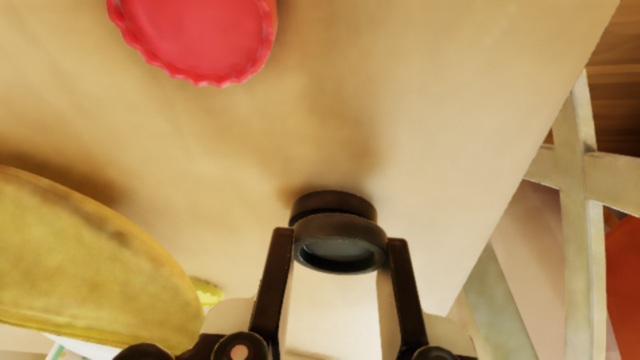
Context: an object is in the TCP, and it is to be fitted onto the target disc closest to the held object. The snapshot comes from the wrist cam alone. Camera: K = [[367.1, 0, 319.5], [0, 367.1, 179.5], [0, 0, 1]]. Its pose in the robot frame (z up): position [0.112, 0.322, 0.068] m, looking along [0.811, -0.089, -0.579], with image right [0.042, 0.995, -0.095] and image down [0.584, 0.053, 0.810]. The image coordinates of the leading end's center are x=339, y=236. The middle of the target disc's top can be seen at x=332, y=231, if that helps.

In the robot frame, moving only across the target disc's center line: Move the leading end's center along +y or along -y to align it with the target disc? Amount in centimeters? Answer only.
-y, 0.28 cm
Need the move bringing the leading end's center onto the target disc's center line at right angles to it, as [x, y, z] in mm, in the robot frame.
[6.2, -2.8, 0.0]
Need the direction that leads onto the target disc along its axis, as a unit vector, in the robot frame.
[0.00, 0.00, -1.00]
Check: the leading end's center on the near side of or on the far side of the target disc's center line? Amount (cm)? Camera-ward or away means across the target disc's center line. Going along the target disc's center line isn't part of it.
near side, 0.63 cm
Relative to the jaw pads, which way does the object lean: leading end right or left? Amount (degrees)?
right, 2°
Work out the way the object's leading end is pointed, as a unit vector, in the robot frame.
[-0.01, 0.01, -1.00]
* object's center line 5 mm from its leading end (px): x=338, y=250
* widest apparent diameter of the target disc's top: 90 px
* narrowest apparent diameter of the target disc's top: 42 px
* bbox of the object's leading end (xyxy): [292, 212, 387, 256]
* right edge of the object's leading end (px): x=387, y=241
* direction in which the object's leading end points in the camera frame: [0.11, -0.82, 0.57]
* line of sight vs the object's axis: 64°
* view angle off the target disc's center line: 62°
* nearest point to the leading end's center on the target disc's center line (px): x=331, y=244
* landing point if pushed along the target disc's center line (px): x=340, y=223
